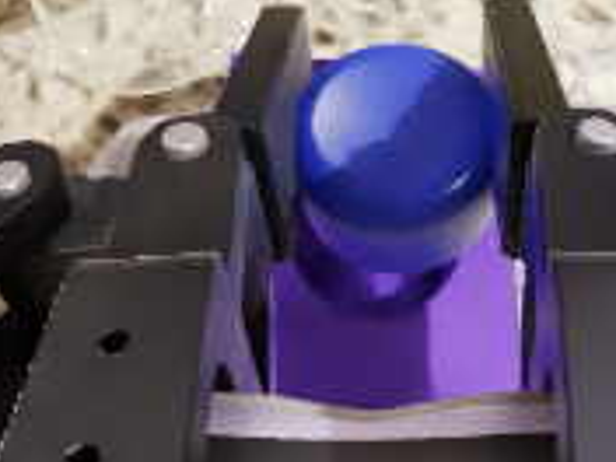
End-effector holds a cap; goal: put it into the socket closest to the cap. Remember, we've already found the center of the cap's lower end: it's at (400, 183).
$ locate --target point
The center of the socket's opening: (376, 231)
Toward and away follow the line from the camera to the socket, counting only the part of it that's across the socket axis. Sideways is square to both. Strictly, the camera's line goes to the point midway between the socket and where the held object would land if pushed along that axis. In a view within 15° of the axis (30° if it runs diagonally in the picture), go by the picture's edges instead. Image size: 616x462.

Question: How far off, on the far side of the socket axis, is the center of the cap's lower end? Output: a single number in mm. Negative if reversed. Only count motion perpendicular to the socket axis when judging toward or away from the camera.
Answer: 3.0

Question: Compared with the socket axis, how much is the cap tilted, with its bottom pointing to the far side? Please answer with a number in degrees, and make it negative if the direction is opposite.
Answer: -2

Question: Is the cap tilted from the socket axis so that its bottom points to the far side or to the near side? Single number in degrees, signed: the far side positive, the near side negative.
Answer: -2

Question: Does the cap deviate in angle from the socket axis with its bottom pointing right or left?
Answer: Right

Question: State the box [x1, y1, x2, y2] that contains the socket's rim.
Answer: [288, 151, 461, 317]

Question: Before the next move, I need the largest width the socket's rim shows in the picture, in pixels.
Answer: 175 px

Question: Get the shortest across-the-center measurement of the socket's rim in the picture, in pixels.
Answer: 165 px

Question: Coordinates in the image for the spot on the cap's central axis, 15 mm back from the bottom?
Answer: (394, 136)

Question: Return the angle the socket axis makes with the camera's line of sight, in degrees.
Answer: 16°

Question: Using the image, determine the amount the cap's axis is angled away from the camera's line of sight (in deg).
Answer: 27°

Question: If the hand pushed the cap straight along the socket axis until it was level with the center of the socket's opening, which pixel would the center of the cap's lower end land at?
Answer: (382, 218)

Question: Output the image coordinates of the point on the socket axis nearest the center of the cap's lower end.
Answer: (392, 199)

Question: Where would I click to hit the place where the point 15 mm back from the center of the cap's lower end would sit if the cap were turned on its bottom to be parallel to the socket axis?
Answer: (417, 150)

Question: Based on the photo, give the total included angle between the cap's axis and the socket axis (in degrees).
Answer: 15°
